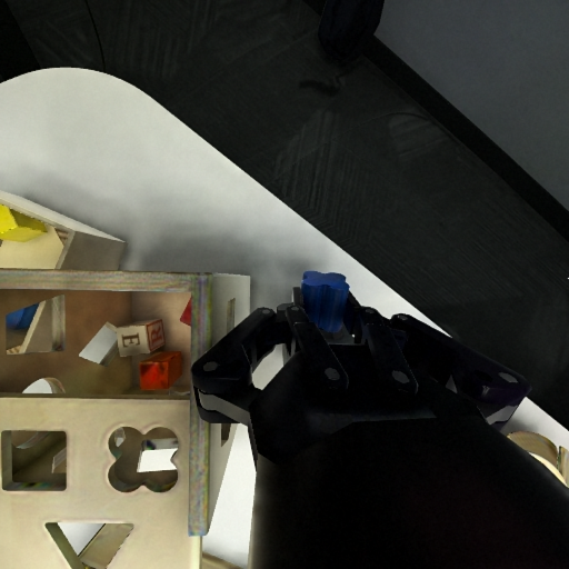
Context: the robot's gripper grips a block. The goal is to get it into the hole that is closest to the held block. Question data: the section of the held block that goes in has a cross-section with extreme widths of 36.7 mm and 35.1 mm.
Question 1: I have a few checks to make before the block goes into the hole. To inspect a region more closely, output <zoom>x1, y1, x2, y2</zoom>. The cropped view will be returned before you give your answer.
<zoom>250, 240, 370, 360</zoom>
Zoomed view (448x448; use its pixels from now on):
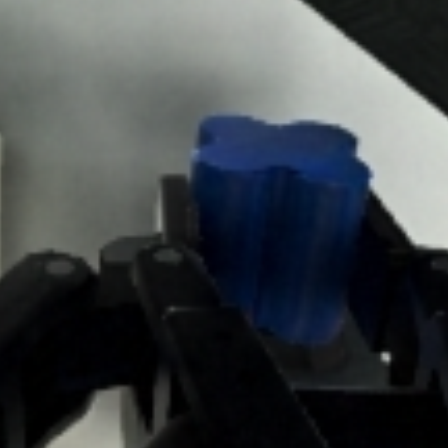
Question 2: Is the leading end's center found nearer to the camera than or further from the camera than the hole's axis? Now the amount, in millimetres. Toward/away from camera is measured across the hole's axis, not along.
nearer, 0.3 mm
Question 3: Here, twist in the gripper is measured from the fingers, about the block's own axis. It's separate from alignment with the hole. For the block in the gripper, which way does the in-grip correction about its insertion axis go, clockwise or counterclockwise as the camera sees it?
counterclockwise
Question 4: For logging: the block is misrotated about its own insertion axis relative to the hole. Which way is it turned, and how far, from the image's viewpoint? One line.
clockwise 9.6 degrees
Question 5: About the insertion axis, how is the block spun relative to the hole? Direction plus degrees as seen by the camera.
CW 9.6°
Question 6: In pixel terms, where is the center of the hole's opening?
(254, 318)
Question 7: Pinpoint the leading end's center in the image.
(258, 297)
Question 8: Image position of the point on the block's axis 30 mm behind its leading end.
(272, 184)
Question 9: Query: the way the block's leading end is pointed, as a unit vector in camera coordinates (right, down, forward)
[-0.04, 0.91, 0.40]
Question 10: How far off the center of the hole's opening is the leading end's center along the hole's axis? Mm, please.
6.7 mm
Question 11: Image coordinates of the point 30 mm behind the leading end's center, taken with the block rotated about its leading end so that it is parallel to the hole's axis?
(274, 188)
